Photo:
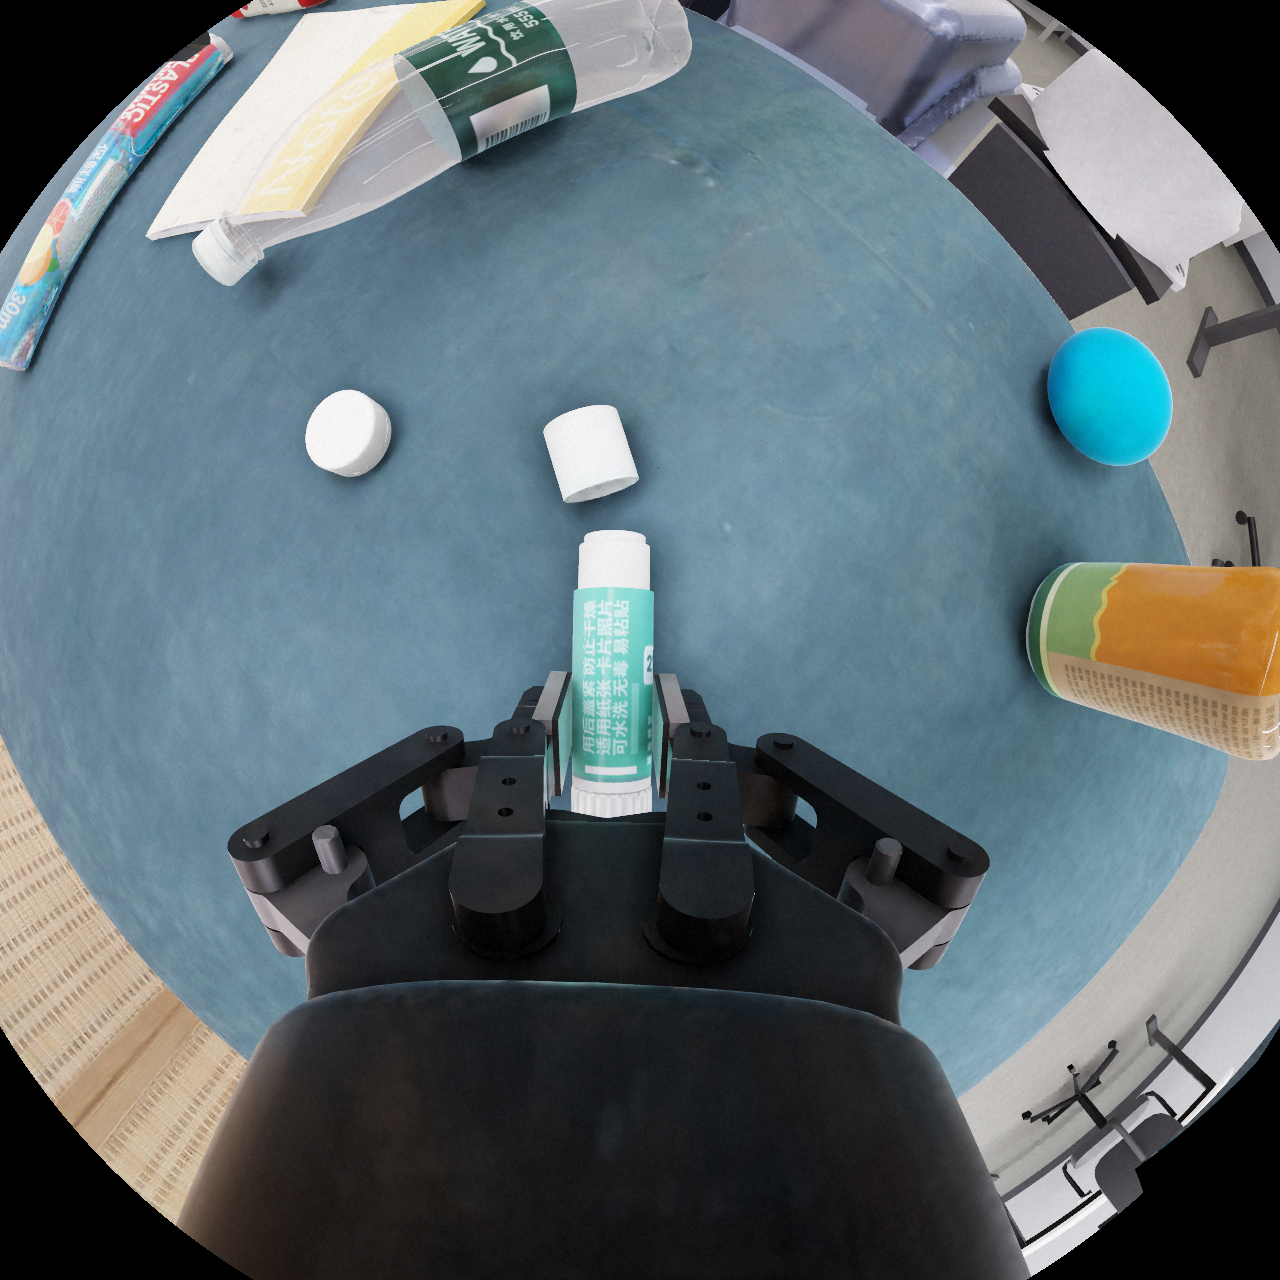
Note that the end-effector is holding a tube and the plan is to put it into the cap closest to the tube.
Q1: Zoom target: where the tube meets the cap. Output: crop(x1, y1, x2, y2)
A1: crop(360, 360, 830, 830)
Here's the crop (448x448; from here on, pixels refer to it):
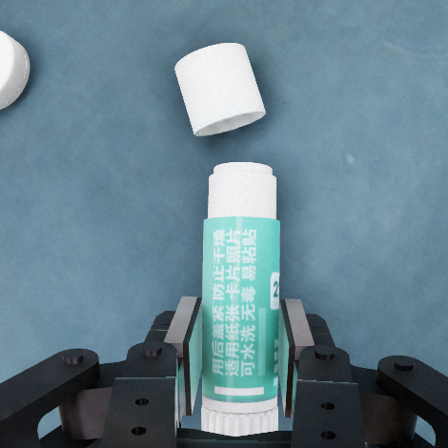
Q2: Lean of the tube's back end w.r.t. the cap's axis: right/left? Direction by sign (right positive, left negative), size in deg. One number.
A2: -17.8
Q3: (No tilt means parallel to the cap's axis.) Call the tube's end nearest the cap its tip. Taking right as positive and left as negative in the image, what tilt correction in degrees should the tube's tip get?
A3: -17.8°
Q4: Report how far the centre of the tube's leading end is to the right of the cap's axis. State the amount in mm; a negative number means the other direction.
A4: -0.4
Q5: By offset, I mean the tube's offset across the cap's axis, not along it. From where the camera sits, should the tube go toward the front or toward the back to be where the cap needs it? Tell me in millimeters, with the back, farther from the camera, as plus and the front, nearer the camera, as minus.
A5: +7.4 mm
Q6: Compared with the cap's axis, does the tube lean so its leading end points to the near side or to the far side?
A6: Far side
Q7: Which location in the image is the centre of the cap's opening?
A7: (230, 124)
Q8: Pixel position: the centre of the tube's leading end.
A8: (243, 168)
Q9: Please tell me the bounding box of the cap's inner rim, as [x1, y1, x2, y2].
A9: [199, 113, 260, 135]
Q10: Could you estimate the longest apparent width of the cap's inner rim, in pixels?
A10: 64 px
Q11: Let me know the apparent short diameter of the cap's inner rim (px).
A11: 11 px
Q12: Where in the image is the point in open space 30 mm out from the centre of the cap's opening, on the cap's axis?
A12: (256, 208)
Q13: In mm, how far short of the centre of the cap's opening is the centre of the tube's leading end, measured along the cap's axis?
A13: 16.4 mm
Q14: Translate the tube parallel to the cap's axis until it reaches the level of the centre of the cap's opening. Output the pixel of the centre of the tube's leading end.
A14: (228, 120)
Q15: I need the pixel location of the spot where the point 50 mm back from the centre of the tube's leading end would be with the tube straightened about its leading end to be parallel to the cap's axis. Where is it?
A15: (288, 316)
